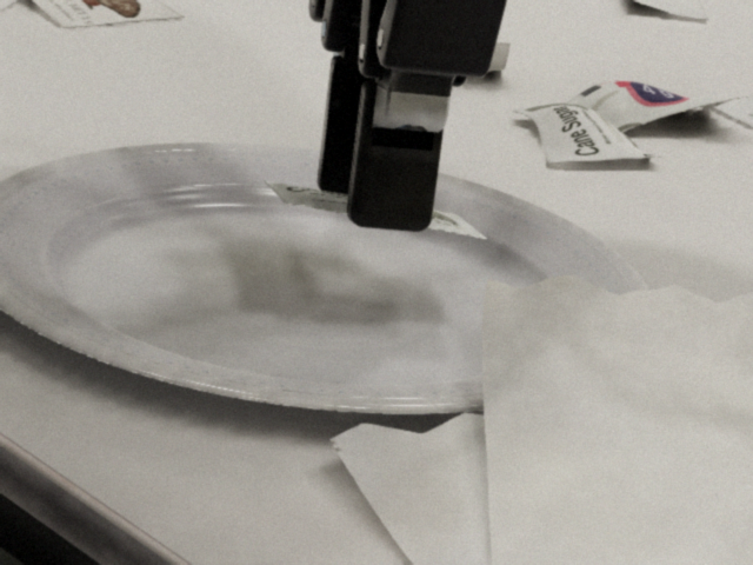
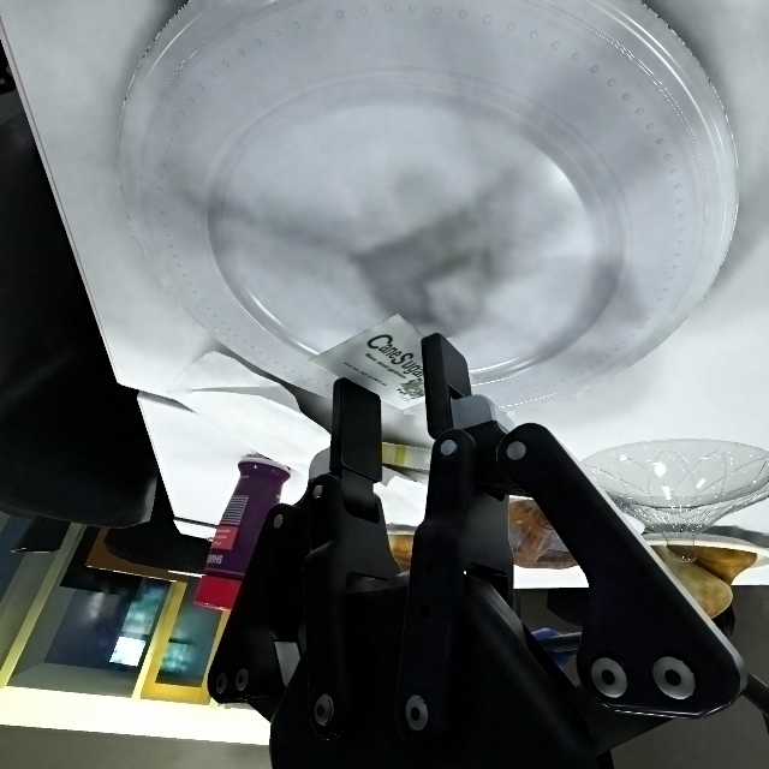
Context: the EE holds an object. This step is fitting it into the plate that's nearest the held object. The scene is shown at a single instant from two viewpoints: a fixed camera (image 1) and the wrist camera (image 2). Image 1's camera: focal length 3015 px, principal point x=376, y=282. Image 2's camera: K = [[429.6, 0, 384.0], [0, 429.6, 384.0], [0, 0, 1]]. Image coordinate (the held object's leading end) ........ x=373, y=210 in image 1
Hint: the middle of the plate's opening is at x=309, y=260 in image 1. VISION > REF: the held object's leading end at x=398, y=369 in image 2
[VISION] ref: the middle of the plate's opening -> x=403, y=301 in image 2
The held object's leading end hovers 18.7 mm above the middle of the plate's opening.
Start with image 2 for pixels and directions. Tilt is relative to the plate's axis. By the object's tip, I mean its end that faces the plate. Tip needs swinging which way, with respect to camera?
Toward the camera.

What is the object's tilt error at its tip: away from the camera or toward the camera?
The tip is off by 2° away from the camera.
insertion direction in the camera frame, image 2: [0.14, -0.86, 0.48]
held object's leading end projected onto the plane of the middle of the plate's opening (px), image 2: x=404, y=329
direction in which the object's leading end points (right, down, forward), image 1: [-0.21, 0.97, 0.15]

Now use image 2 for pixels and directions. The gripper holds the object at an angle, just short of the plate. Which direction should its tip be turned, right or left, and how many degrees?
Right, 13 degrees

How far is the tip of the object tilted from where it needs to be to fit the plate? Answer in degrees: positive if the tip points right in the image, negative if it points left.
-13°

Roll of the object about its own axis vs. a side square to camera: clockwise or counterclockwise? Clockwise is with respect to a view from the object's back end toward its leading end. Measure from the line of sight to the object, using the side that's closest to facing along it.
counterclockwise

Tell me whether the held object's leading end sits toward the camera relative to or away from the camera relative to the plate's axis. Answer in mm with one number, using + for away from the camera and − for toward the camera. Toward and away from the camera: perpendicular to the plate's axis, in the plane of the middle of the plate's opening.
16.4
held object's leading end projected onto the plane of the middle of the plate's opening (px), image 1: x=364, y=275
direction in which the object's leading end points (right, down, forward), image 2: [-0.09, -0.86, 0.50]
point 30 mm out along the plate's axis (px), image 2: x=392, y=372
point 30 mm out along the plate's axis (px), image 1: x=322, y=155

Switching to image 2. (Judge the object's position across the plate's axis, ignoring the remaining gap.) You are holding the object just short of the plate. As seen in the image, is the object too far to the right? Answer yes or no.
Yes

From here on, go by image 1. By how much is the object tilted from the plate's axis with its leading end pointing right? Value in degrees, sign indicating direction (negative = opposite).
-4

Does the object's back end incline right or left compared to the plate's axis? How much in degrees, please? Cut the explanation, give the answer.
right, 4°

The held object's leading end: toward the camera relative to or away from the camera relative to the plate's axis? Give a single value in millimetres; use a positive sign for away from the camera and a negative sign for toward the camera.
-6.1

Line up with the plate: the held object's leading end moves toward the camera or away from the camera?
away
